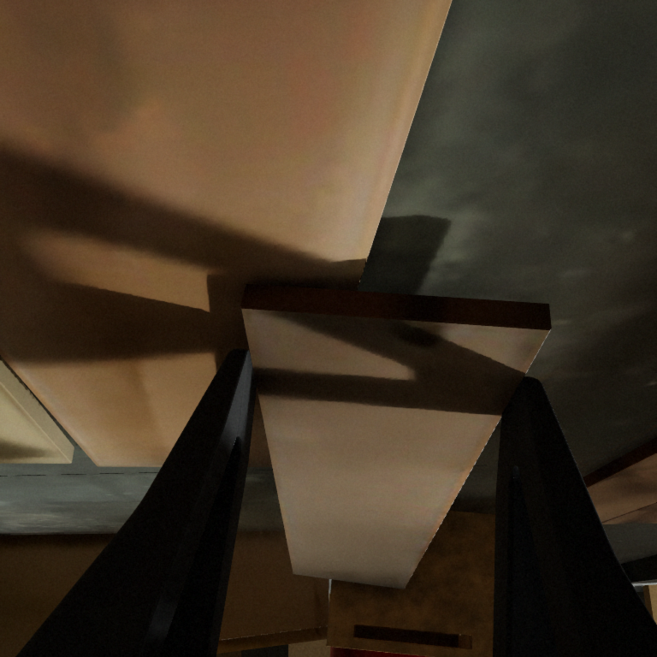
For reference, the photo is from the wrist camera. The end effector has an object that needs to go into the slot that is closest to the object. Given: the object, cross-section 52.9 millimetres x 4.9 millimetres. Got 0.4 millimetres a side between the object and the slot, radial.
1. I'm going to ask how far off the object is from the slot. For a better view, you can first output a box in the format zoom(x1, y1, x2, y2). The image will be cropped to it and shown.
zoom(160, 297, 520, 657)
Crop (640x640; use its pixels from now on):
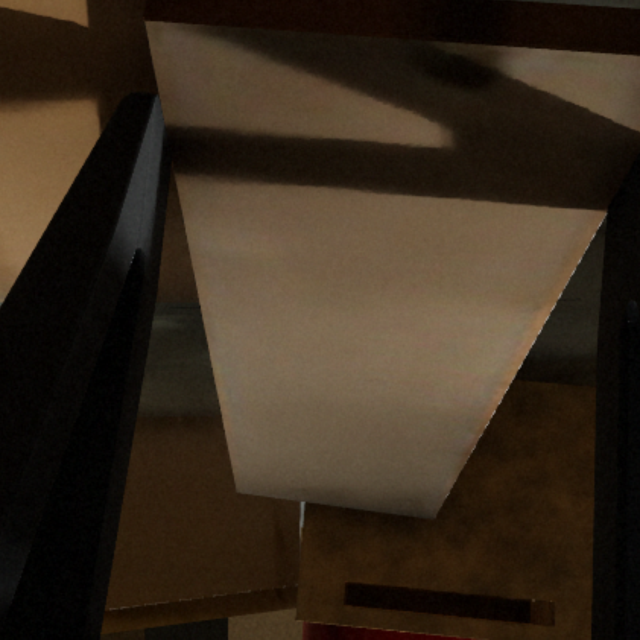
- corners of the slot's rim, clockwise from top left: (345, 581), (554, 602), (554, 627), (343, 606)

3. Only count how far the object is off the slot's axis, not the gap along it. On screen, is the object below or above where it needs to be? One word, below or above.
above

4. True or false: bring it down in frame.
True

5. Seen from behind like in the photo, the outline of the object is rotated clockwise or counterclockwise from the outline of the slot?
clockwise

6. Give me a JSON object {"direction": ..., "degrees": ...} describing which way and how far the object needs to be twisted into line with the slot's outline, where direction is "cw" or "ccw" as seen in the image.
{"direction": "ccw", "degrees": 2}

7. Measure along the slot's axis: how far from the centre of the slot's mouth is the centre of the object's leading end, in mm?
Unclear from nearly end-on: roughly 0 to 18 mm. A look from the side would settle it.

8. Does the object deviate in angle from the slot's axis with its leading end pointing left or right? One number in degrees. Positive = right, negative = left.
-1

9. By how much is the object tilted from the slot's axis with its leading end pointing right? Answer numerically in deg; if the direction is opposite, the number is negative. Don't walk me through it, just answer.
-1

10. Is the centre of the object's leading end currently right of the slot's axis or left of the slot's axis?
left
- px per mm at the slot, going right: 3.9
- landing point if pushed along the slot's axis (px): (335, 497)
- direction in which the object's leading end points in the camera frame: [0.00, 0.55, 0.84]
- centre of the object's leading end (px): (335, 496)
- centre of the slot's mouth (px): (448, 604)

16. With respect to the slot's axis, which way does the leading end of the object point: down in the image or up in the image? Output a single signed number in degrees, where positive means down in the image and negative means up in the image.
6
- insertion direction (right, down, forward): [0.01, 0.46, 0.89]
